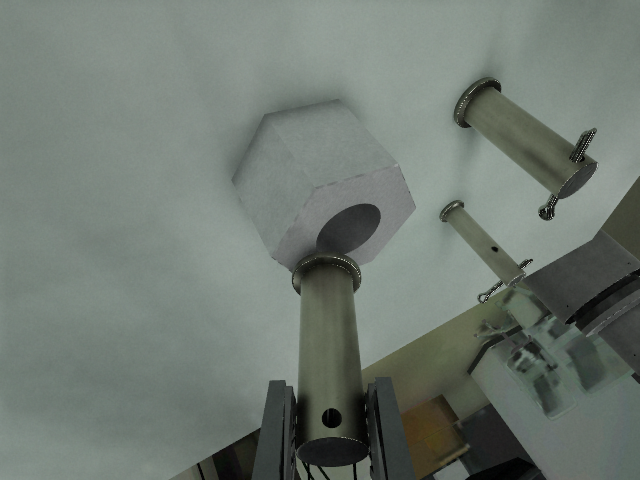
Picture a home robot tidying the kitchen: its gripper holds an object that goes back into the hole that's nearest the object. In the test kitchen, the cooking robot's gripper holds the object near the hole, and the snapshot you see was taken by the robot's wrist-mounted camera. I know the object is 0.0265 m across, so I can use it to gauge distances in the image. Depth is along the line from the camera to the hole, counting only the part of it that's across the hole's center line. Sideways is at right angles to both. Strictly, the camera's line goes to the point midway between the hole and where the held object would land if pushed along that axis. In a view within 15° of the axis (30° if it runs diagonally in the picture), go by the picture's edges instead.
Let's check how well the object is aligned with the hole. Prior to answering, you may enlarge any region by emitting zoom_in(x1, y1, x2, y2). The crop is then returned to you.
zoom_in(170, 80, 540, 450)
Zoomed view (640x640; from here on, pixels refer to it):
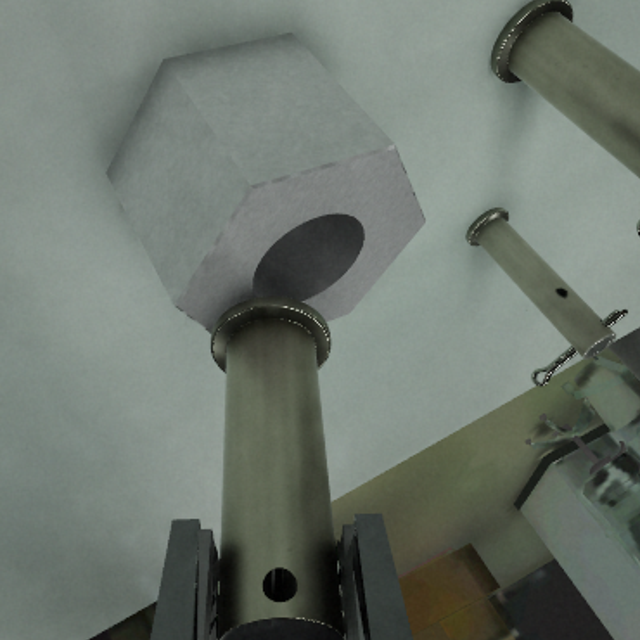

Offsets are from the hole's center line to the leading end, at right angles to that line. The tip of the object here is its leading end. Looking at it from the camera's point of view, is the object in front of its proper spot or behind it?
behind

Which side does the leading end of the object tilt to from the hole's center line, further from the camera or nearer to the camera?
Further

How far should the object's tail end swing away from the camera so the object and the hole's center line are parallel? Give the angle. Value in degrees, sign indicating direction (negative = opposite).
20

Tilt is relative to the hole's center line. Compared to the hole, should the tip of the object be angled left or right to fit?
Left.

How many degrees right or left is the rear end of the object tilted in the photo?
19° left.
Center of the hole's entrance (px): (309, 261)
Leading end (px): (270, 338)
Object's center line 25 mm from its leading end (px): (273, 430)
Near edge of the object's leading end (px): (249, 297)
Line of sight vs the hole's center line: 57°
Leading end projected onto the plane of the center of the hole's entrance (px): (256, 314)
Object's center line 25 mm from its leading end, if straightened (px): (326, 431)
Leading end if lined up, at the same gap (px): (326, 285)
